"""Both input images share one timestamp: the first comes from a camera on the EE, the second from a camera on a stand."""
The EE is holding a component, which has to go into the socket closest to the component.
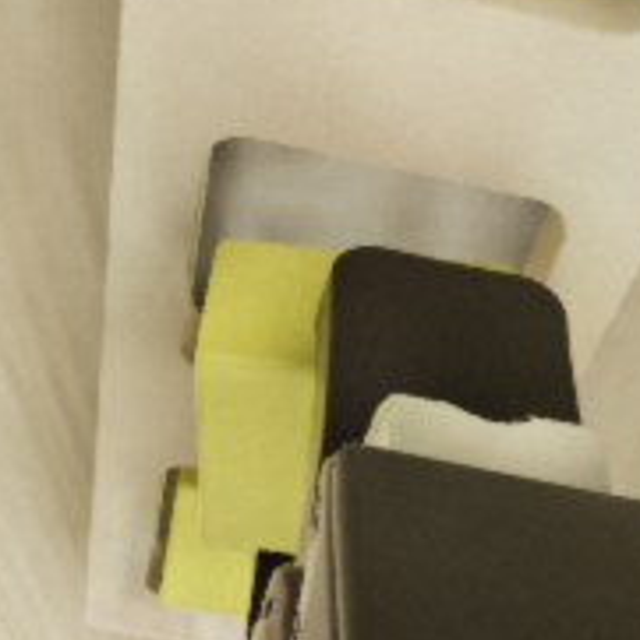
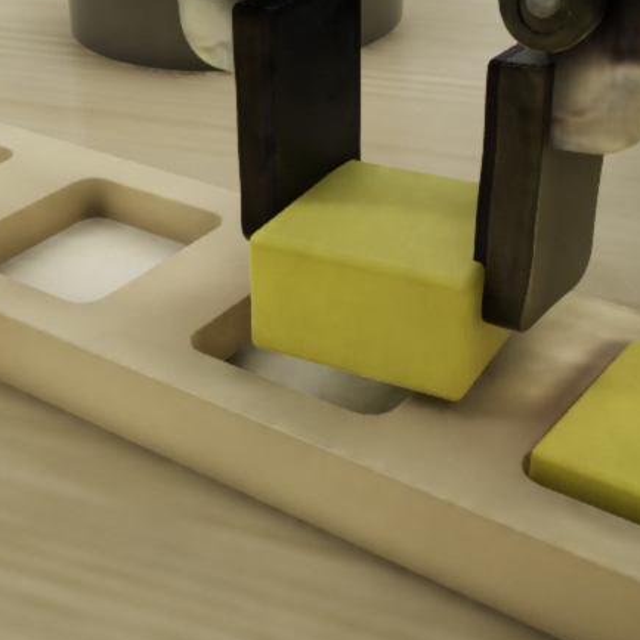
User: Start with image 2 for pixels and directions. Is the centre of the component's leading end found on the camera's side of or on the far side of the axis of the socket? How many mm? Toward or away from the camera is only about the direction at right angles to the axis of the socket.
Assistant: 3 mm to the camera's side

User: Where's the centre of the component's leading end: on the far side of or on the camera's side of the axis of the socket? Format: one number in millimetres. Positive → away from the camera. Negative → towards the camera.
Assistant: -3

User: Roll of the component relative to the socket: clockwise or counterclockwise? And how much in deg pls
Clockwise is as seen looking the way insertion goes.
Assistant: 7° counterclockwise

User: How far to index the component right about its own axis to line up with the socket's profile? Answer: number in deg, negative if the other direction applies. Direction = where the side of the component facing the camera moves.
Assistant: -7

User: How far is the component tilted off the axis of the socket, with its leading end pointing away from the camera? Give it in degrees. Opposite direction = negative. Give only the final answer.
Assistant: -1
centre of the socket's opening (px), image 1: (359, 295)
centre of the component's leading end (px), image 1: (356, 354)
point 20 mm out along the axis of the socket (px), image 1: (346, 438)
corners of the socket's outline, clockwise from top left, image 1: (206, 128), (579, 208), (478, 425), (174, 368)
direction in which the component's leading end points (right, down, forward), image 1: [0.05, -0.74, 0.68]
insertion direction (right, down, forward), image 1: [0.07, -0.74, 0.67]
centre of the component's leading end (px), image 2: (396, 325)
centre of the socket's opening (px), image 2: (346, 322)
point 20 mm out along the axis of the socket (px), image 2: (348, 198)
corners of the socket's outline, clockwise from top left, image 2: (178, 343), (320, 244), (511, 303), (380, 422)
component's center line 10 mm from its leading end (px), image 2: (398, 262)
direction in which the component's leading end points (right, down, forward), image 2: [0.05, 0.89, 0.46]
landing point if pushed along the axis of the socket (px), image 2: (395, 333)
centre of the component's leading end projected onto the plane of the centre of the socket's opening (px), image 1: (357, 345)

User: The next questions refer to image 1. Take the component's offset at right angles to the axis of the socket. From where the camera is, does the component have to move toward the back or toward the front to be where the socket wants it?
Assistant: front
